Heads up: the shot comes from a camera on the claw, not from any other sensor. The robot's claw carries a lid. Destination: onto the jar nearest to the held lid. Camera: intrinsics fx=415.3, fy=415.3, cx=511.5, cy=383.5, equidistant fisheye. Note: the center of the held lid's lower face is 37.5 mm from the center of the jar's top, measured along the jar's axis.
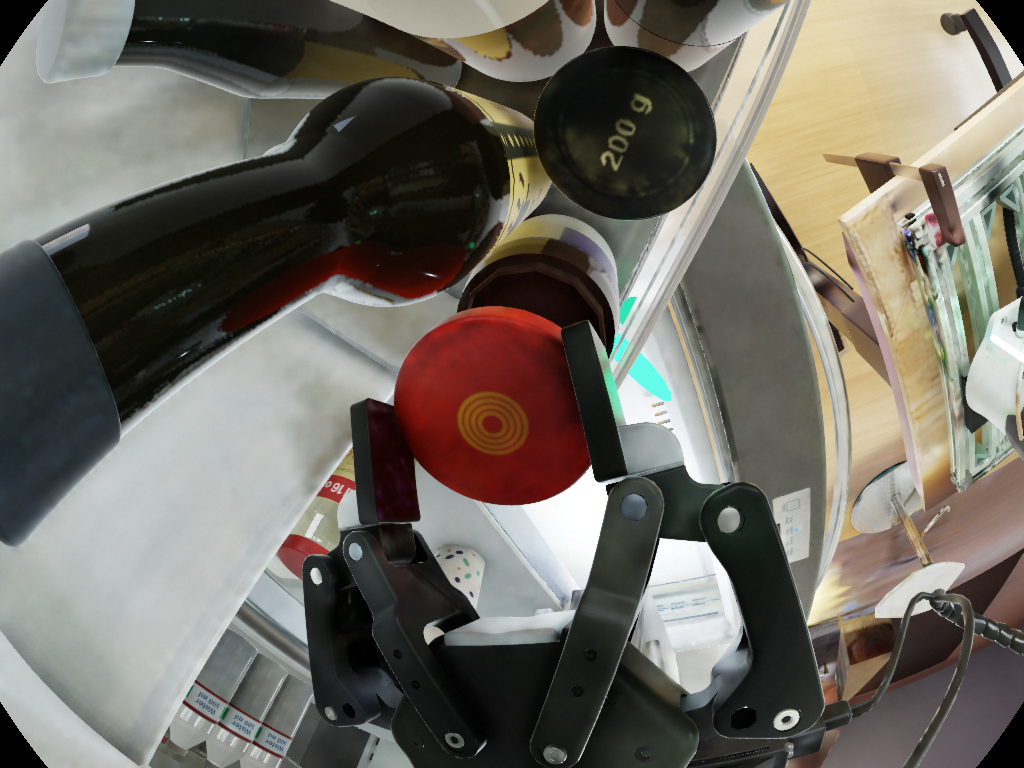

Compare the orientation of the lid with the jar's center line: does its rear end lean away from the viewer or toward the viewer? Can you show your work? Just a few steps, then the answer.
Leading end at (500, 406)
10 mm back along its center line: (493, 422)
If it were straight, that would be at (492, 426)
The difference has a component of 3.2 px toward the viewer
At about 2.62 px/mm, that's 3.2 / 2.62 = 1.2 mm
Its rear end leans asin(1.2 / 10) = 7° that way, so its leading end points away from the viewer
Answer: toward
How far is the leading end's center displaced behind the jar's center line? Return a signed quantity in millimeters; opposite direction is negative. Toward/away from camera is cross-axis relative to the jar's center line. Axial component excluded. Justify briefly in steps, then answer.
Leading end at (500, 406), jar at (529, 340)
Gap along the axis ≈ 37.5 mm
Pushed straight on, it lands at (524, 351)
Its miss has a component of 13.0 px away from the viewer
Scale that way ≈ 2.3 px/mm
Offset = 13.0 / 2.3 = 5.7 mm
Answer: 5.7
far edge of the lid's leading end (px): (469, 478)
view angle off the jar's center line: 28°
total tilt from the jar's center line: 7°
